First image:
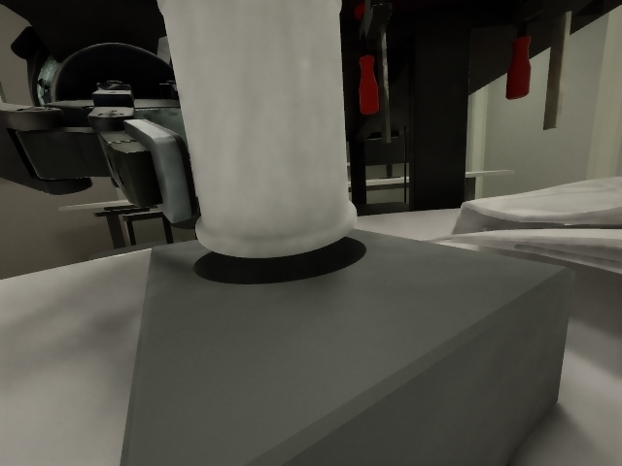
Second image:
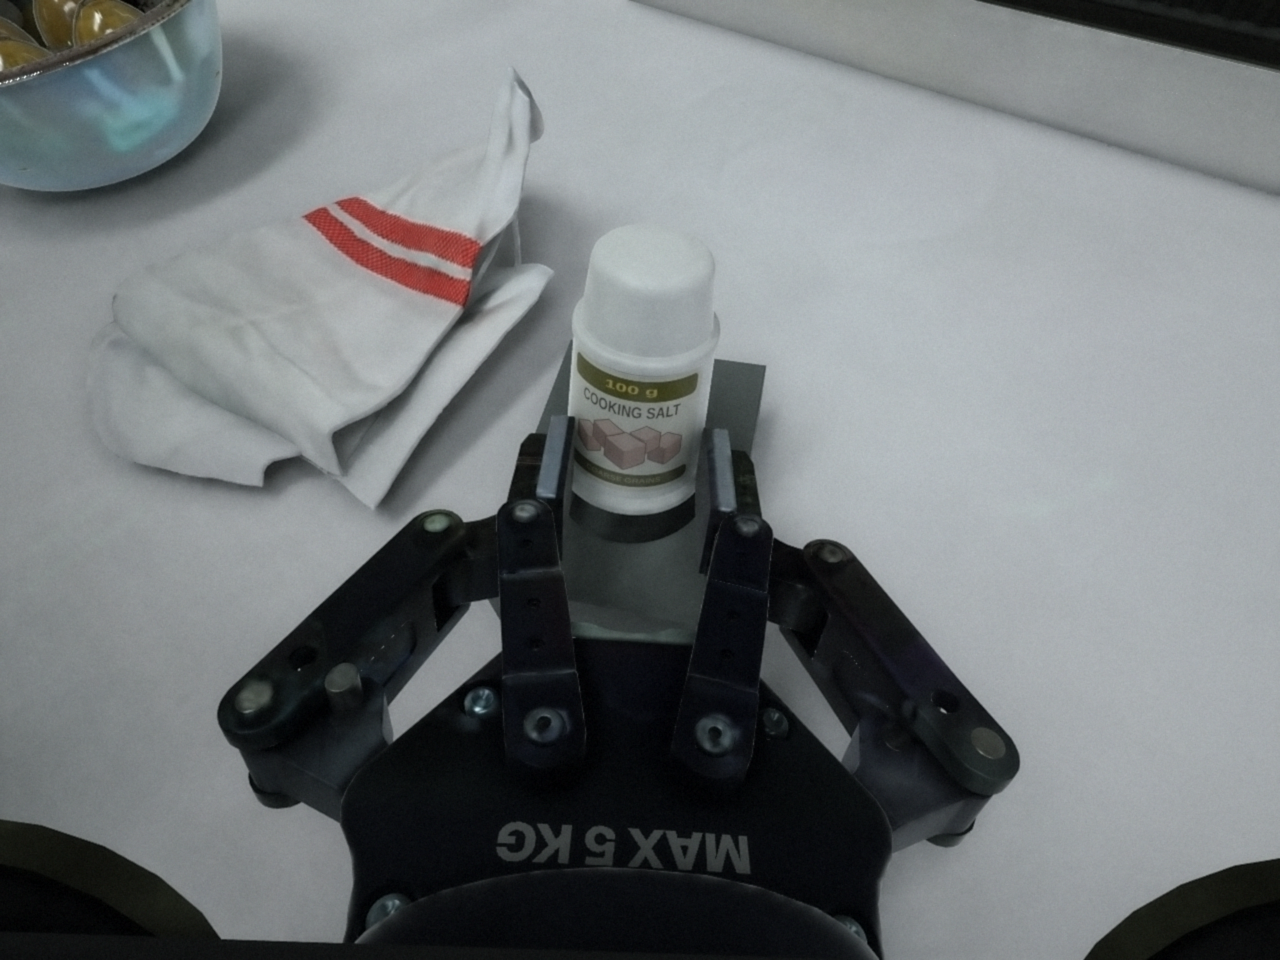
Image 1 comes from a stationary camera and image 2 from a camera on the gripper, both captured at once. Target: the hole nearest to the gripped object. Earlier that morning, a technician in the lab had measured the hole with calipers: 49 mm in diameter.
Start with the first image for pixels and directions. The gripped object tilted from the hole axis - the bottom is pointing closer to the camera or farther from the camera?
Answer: farther

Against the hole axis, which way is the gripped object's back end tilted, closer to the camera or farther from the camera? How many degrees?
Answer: 13 degrees closer

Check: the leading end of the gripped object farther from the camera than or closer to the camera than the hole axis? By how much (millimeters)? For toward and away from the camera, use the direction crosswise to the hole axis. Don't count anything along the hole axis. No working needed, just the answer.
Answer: 1 mm farther

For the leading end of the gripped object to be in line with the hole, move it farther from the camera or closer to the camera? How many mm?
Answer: 1 mm closer
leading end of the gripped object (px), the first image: [279, 222]
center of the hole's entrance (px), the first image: [282, 251]
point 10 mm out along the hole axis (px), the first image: [279, 218]
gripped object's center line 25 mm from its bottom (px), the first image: [269, 130]
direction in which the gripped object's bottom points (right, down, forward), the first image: [0.05, 0.91, 0.41]
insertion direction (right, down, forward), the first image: [0.08, 0.98, 0.20]
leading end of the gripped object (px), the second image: [632, 460]
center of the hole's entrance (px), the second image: [634, 474]
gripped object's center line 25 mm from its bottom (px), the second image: [638, 397]
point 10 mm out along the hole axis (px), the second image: [632, 456]
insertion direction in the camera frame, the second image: [0.05, 0.54, 0.84]
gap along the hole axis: 9 mm
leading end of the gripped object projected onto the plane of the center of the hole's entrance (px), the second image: [633, 475]
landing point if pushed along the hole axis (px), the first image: [282, 250]
